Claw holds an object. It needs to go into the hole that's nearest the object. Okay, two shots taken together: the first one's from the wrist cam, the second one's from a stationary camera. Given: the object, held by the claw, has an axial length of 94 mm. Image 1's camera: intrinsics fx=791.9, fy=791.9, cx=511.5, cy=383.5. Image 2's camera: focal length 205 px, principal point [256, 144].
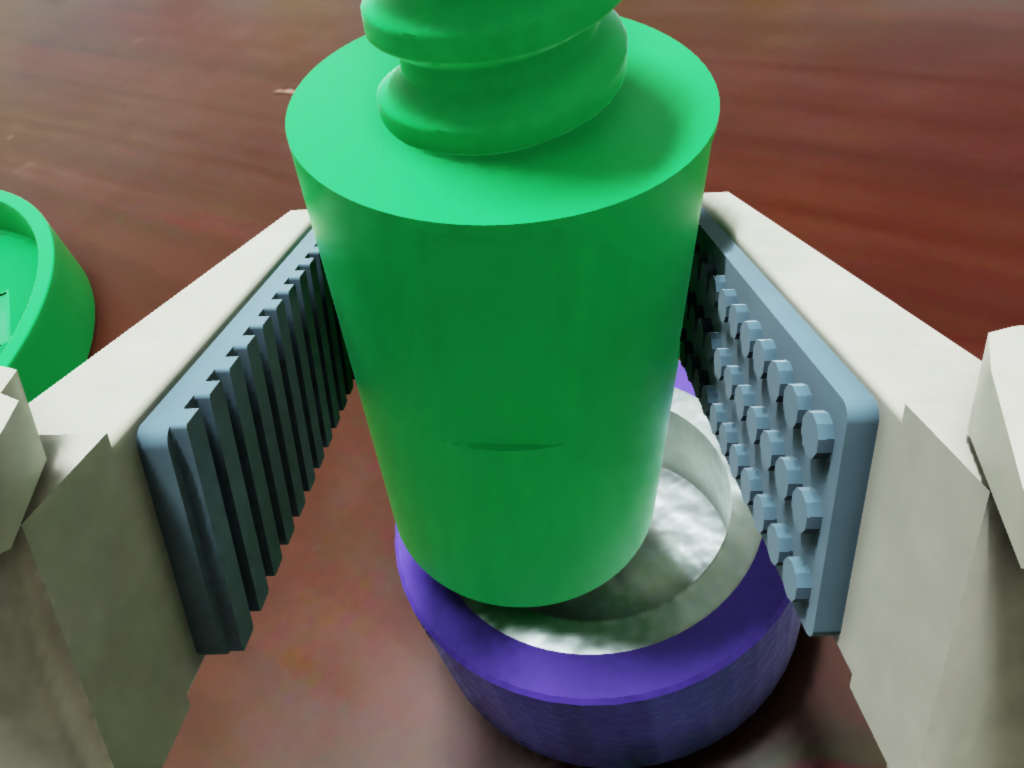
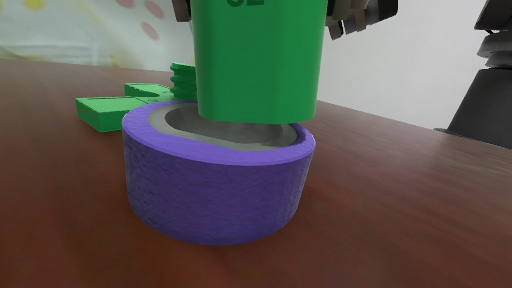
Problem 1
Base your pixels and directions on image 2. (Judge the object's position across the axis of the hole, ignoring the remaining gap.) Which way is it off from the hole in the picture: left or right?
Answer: Right
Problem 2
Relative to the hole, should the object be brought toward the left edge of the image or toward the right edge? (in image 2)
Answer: It should be brought toward the left edge.
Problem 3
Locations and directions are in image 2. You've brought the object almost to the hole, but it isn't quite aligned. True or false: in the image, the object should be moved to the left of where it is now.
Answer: True
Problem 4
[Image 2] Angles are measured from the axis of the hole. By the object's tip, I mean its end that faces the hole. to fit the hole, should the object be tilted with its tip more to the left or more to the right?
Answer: left
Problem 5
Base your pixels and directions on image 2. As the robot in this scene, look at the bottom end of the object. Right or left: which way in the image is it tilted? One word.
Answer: right
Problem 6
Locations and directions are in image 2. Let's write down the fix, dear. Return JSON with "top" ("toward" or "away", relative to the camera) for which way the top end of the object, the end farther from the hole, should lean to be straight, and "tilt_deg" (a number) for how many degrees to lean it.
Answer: {"top": "toward", "tilt_deg": 3}
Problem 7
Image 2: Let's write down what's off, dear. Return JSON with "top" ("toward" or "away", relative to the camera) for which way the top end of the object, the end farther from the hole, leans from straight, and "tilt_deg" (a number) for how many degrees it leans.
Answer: {"top": "away", "tilt_deg": 3}
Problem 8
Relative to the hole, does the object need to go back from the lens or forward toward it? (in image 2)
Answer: Back from the lens, 1.1 mm.
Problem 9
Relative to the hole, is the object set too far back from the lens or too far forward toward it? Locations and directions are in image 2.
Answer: Too far forward toward the lens, 1.1 mm.
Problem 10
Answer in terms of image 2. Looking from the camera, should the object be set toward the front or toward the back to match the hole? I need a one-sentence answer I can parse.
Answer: It should be set toward the back.
